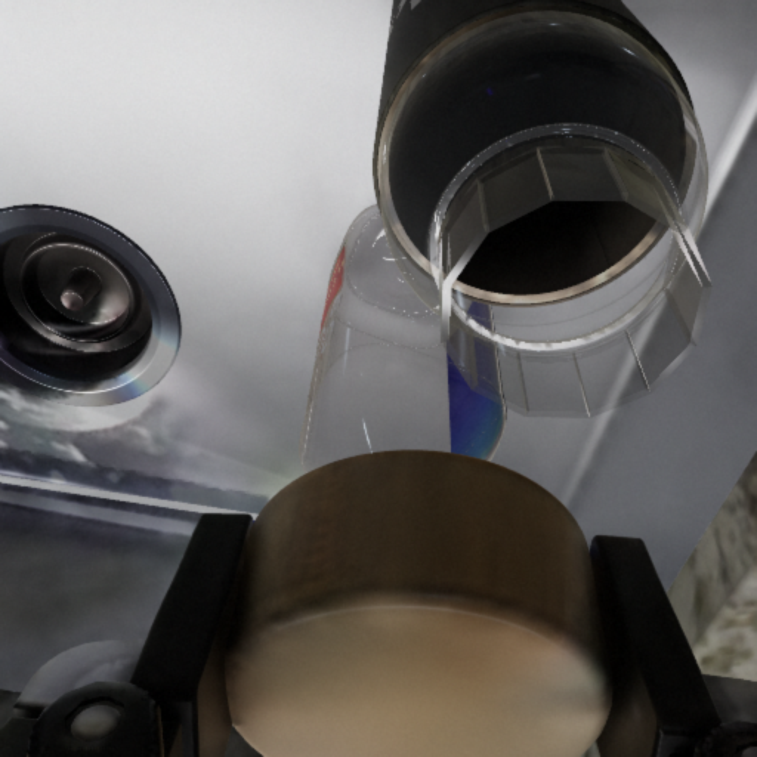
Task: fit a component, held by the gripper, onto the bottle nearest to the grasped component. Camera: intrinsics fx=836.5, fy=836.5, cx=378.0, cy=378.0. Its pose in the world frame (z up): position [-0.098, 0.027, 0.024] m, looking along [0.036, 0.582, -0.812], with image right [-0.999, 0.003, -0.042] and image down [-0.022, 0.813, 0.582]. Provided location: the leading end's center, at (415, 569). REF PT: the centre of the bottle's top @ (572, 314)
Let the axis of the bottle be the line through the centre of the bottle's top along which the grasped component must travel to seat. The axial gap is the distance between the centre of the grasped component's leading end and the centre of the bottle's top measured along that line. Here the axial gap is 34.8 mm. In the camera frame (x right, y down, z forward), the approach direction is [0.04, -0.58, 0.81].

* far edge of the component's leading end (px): (437, 664)
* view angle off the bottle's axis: 33°
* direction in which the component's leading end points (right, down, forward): [0.05, -0.63, 0.77]
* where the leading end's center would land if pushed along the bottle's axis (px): (416, 421)
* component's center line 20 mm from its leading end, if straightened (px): (414, 689)

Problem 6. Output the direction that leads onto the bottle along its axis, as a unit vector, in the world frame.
[0.00, 0.00, -1.00]

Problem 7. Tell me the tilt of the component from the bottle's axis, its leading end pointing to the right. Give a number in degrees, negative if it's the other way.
1

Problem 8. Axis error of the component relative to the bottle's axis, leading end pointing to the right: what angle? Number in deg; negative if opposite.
1

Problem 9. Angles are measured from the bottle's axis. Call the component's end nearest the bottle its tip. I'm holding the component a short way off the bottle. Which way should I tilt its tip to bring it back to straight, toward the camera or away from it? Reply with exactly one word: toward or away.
away

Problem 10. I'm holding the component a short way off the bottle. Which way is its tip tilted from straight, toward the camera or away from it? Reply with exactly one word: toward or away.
toward

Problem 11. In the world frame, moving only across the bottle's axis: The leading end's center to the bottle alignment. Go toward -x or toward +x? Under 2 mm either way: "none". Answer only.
-x

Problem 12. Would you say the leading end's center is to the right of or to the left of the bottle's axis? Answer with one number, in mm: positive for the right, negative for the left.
-28

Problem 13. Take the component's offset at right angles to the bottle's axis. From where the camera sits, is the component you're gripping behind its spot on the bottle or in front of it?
Behind

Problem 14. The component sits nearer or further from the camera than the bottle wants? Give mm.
Further, 19 mm.

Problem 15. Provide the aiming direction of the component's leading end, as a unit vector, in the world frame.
[-0.01, -0.06, -1.00]
